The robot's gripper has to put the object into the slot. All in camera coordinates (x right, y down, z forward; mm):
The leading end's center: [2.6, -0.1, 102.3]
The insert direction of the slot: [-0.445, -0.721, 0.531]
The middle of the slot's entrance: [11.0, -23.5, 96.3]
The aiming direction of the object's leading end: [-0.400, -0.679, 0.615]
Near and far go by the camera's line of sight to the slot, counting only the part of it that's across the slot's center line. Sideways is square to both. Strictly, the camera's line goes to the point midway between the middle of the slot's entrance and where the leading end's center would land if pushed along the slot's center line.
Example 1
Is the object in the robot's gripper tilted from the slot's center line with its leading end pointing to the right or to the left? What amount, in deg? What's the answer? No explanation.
0°
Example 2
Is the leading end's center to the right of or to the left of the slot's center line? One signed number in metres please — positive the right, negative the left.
-0.0212
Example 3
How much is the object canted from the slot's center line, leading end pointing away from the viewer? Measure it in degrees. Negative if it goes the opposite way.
6
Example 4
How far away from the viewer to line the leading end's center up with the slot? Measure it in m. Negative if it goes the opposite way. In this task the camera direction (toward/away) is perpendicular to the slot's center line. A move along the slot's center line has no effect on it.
-0.0103
